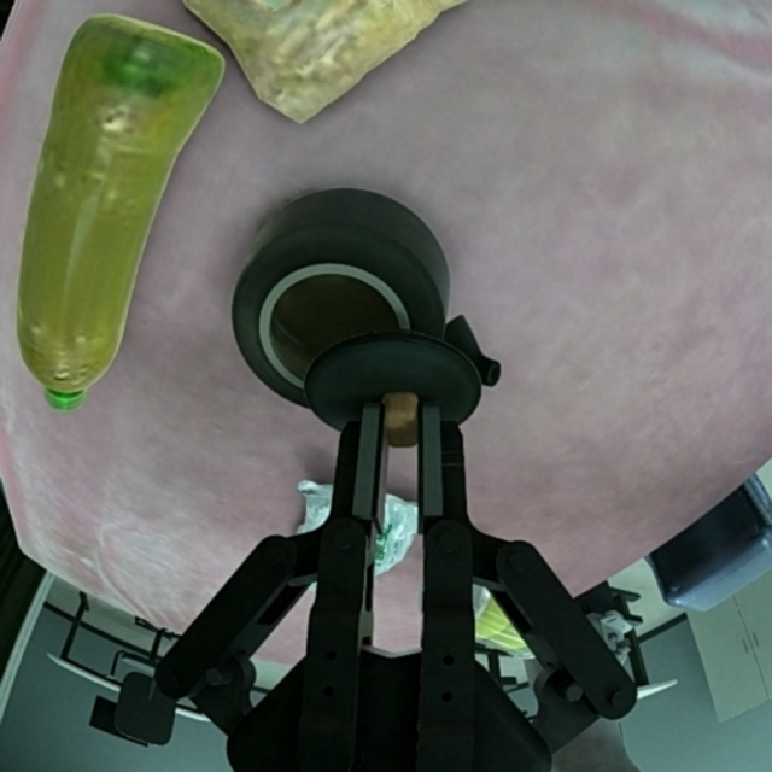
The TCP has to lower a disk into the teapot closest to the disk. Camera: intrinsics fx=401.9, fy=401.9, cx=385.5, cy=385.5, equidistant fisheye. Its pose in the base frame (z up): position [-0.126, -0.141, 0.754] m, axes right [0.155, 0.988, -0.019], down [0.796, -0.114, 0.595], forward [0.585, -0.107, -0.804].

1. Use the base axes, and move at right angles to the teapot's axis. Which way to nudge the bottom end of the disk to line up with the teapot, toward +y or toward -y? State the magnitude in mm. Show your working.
Move to the right ≈ -23.2 mm, along [0.29, 0.96, 0.00]
Move away from the viewer ≈ -2.8 mm, along [0.96, -0.29, 0.00]
y: -23.2 × 0.96 + -2.8 × -0.29 = -21.5 mm
Answer: -y, 21.5 mm

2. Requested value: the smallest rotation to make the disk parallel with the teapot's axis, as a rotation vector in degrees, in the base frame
[-3, -16, 0]

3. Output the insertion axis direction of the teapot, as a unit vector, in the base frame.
[0.00, 0.00, -1.00]

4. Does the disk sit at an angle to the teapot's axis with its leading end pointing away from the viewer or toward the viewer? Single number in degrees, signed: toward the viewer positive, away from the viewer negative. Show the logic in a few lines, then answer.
If it were straight, the disk would be seen about 34° from end-on
It's seen about 50° from end-on
Its back end leans 50 - 34 = 16° away from the viewer, so its leading end points toward the viewer
Answer: 16

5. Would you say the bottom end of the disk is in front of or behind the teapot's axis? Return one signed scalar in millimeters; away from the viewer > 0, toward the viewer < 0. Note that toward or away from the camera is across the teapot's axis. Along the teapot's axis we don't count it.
2.8

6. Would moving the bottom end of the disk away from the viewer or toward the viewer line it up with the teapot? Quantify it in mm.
toward, 2.8 mm

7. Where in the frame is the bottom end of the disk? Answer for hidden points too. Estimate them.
(392, 369)

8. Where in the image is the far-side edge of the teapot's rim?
(329, 390)

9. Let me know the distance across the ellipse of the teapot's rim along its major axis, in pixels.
133 px

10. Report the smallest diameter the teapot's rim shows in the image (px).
115 px

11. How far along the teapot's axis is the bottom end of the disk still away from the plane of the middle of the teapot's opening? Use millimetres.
12.7 mm

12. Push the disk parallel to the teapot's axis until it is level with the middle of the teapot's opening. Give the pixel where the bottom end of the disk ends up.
(393, 350)

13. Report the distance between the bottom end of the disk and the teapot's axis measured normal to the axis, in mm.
23.4 mm
